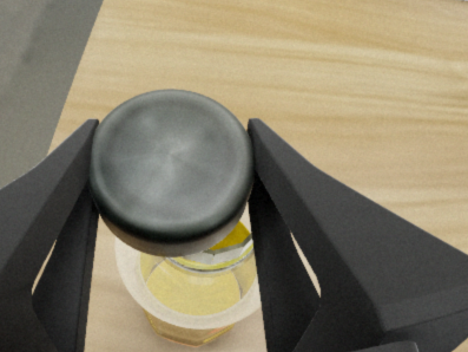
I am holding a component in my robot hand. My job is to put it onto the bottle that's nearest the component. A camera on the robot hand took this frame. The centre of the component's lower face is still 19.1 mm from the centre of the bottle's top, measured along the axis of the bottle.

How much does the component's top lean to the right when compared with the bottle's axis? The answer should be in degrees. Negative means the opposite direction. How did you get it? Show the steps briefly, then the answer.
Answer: Lower end at [171, 183]
10 mm back along its center line: [170, 168]
If it were straight, that would be at [170, 167]
The difference has a component of 0.1 px to the left
At about 4.01 px/mm, that's 0.1 / 4.01 = 0.0 mm
Its top leans asin(0.0 / 10) = 0° that way
So: 0
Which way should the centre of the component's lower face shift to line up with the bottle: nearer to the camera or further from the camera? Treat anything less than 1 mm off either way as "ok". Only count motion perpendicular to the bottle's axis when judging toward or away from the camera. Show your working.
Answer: Lower end at [171, 183], bottle at [212, 199]
Gap along the axis ≈ 19.1 mm
Pushed straight on, it lands at [171, 207]
Its miss has a component of 11.3 px nearer to the camera
Scale that way ≈ 2.97 px/mm
Offset = 11.3 / 2.97 = 3.8 mm
So: Further
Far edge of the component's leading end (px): [178, 117]
